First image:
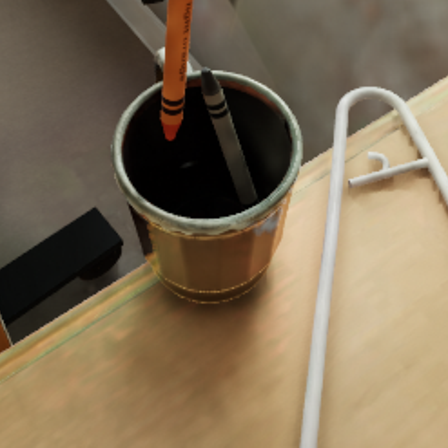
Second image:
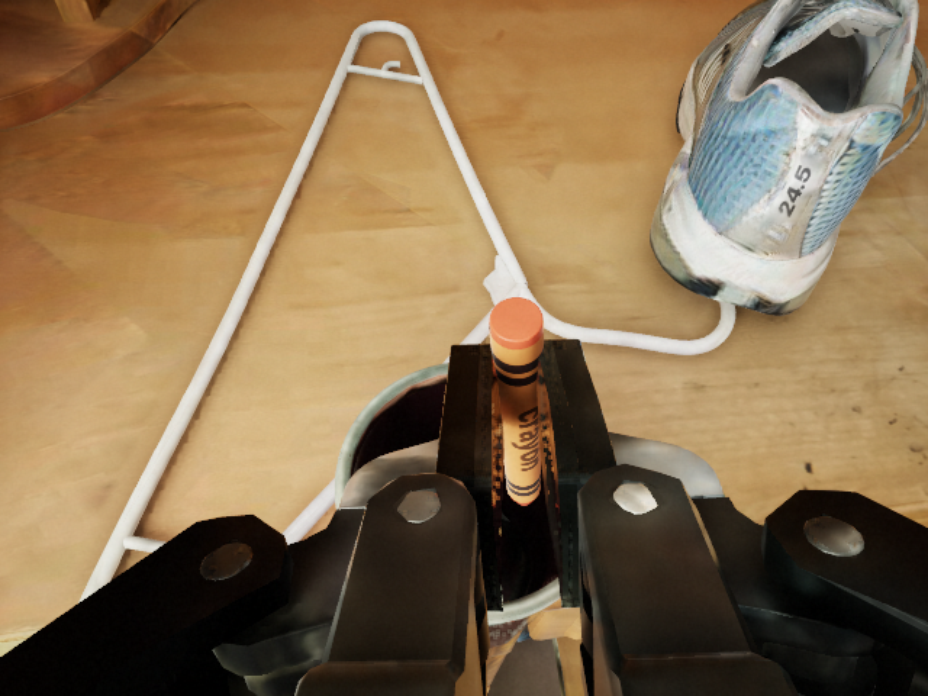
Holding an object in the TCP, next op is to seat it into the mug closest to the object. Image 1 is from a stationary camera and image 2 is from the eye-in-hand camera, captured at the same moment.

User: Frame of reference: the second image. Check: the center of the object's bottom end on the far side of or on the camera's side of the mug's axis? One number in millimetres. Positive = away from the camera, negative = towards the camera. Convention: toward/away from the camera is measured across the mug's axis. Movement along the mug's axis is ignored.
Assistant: -3.4
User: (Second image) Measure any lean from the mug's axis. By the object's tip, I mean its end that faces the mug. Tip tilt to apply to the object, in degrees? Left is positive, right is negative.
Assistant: +7.2°
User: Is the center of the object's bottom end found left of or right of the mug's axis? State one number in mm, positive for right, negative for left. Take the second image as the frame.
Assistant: +13.9
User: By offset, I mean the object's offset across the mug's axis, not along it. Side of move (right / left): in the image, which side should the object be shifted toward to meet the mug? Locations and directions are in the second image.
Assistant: Left
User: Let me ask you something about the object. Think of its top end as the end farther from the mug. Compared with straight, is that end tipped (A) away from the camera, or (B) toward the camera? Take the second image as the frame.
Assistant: B
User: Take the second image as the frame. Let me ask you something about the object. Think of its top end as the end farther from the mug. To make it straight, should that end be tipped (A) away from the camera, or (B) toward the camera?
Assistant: A
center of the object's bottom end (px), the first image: (170,138)
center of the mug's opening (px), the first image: (207,141)
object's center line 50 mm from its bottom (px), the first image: (177,37)
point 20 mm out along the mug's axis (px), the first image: (206,110)
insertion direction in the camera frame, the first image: [-0.04, 0.63, 0.77]
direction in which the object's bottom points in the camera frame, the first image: [-0.13, 0.74, 0.66]
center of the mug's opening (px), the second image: (475,474)
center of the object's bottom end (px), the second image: (524,500)
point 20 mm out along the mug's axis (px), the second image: (482,440)
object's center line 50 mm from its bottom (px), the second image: (521,424)
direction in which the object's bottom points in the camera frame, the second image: [0.09, 0.49, 0.87]
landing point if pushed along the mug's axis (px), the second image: (523,501)
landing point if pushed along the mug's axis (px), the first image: (170,139)
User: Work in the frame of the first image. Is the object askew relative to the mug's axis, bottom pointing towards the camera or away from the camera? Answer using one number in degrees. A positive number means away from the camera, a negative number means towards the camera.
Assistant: -8.3
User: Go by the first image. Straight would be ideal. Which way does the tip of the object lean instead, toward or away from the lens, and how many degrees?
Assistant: Toward the lens, 8.3°
